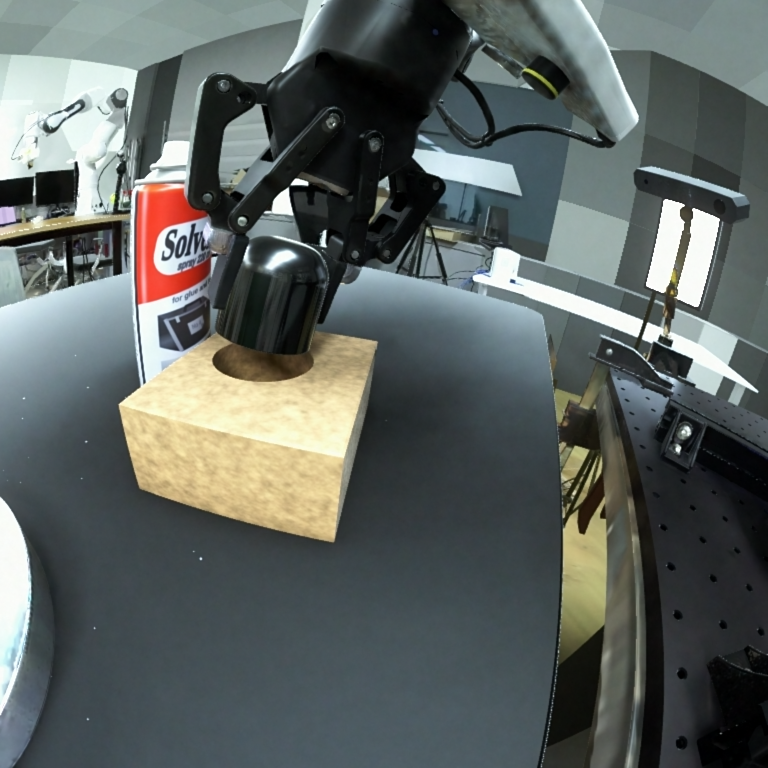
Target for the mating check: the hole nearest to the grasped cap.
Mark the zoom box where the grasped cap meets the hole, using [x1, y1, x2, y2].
[140, 220, 350, 430]
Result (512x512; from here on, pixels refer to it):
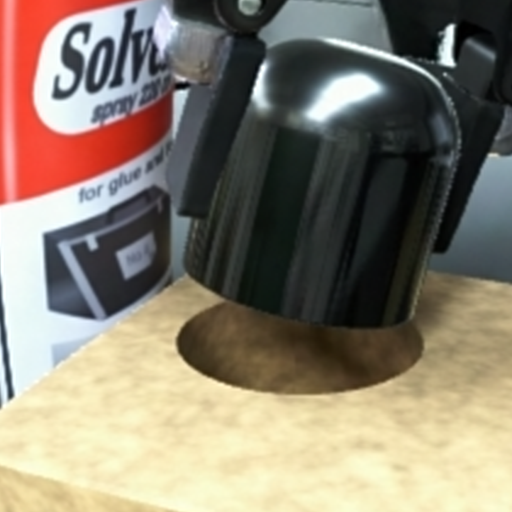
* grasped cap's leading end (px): [298, 283]
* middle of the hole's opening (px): [300, 337]
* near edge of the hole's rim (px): [299, 395]
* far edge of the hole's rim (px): [301, 292]
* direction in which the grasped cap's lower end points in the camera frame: [-0.32, 0.90, 0.30]
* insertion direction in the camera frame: [-0.16, 0.89, 0.43]
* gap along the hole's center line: 12 mm
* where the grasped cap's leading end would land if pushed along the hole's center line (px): [297, 332]

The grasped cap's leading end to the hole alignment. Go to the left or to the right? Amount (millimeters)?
right, 1 mm

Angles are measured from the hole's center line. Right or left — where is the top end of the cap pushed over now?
It is pushed over to the right.

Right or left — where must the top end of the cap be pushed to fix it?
It must be pushed to the left.

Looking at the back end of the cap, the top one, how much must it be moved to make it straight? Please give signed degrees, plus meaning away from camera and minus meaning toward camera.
-4.0°

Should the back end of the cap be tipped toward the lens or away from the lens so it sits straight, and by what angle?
Toward the lens, 4.0°

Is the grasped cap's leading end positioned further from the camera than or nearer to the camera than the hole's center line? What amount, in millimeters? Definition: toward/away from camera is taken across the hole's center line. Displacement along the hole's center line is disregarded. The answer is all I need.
further, 3 mm

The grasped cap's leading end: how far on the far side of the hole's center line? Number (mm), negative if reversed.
3
